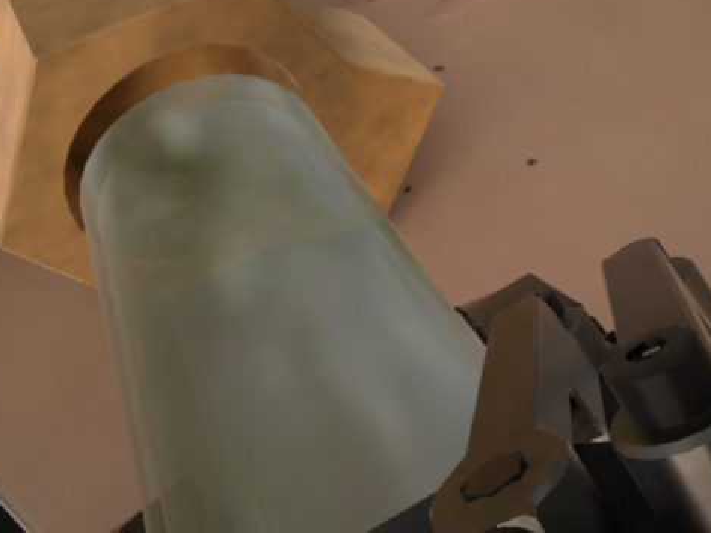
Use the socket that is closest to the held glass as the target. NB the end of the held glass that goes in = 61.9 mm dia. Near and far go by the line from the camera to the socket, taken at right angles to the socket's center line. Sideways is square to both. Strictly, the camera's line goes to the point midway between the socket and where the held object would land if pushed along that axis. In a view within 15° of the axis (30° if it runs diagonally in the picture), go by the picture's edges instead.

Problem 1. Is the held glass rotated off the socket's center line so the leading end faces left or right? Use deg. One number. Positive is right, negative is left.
6
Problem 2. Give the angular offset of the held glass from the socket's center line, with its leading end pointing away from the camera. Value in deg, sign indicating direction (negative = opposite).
0
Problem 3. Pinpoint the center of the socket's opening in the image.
(194, 158)
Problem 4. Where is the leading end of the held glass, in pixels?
(206, 178)
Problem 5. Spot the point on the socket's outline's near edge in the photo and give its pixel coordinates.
(137, 67)
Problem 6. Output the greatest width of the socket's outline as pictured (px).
261 px
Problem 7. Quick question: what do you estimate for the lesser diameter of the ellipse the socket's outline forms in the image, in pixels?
193 px
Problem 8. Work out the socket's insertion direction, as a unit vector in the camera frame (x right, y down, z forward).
[-0.45, -0.51, 0.74]
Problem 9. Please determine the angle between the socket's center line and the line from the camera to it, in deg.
42°
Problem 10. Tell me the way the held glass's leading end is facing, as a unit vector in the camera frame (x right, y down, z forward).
[-0.36, -0.56, 0.74]
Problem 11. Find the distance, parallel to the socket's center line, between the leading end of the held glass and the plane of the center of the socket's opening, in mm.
7.8 mm
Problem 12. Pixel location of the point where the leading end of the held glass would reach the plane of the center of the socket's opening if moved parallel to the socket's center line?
(194, 160)
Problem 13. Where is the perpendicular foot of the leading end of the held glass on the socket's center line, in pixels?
(205, 177)
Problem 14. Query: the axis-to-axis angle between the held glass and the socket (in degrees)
6°
